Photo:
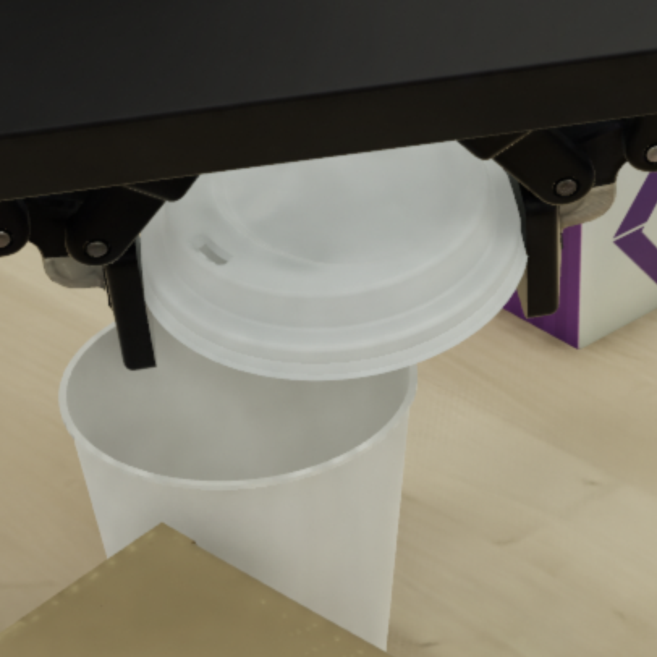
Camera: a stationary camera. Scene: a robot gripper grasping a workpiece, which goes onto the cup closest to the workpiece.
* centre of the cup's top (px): (238, 377)
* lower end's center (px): (331, 243)
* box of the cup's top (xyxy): [57, 285, 418, 486]
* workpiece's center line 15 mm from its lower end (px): (326, 188)
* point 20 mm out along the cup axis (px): (231, 297)
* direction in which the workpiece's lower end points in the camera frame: [0.07, 0.73, 0.68]
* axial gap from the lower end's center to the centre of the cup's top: 24.4 mm
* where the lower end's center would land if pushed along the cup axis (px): (336, 340)
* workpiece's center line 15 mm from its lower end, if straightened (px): (328, 180)
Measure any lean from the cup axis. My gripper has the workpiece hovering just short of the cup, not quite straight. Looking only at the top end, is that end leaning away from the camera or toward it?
Toward the camera.
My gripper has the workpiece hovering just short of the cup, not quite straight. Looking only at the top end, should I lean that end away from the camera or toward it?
Away from the camera.
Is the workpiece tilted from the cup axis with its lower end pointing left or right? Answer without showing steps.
right
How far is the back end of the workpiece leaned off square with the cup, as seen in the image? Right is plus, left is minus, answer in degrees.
-2°
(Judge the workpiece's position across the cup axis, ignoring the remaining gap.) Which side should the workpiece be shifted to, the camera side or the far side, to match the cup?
The camera side, 12.1 mm.
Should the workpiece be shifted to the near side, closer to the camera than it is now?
Yes
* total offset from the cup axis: 24.9 mm
